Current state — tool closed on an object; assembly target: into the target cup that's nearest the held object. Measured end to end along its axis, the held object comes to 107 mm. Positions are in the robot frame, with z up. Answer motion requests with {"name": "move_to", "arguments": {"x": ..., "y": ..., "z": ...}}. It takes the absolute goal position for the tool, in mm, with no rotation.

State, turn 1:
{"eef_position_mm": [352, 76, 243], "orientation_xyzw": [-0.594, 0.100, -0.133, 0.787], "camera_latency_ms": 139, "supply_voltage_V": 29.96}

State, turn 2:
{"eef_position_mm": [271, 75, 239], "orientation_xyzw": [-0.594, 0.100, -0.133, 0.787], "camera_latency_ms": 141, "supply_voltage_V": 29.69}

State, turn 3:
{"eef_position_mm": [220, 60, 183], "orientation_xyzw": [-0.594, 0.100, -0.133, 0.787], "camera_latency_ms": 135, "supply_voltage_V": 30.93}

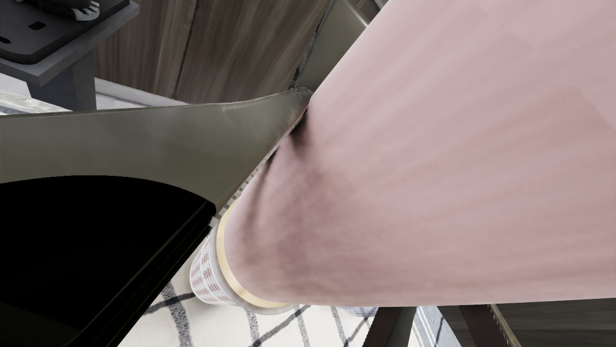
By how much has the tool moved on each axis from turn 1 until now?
[-132, -16, -60]
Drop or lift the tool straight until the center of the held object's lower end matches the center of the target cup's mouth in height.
{"name": "move_to", "arguments": {"x": 220, "y": 60, "z": 175}}
